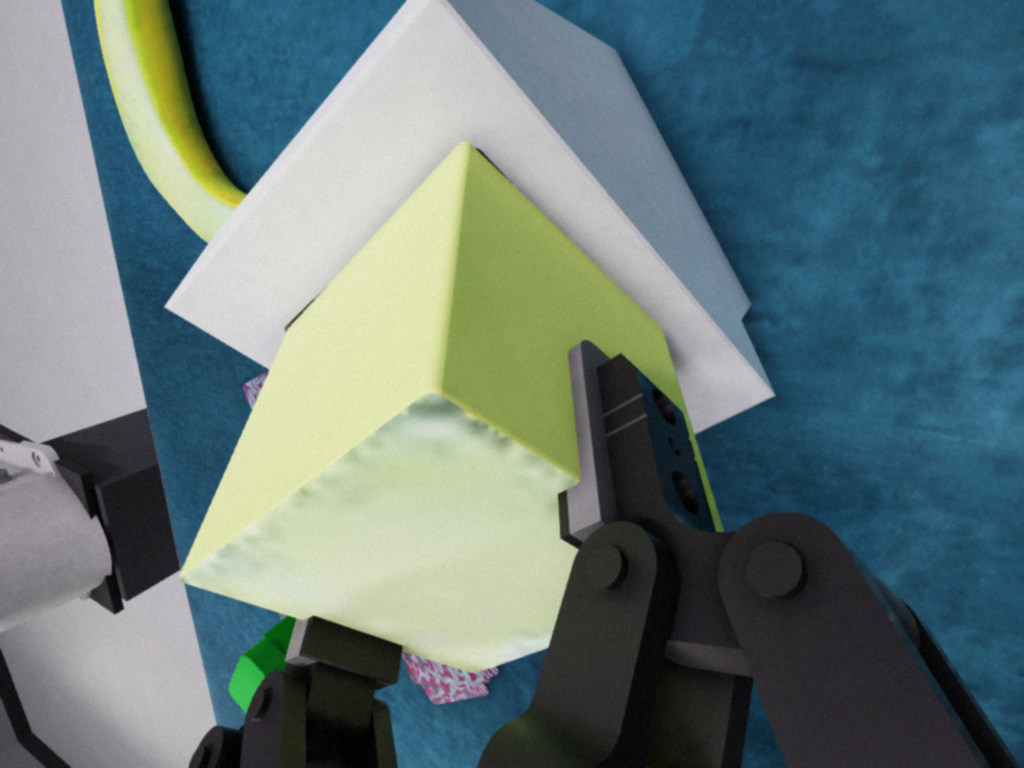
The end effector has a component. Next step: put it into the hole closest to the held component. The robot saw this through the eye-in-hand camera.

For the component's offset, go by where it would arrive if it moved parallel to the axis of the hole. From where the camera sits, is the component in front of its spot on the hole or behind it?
in front
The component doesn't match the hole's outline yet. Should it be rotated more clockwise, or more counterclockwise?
It should be rotated more clockwise.
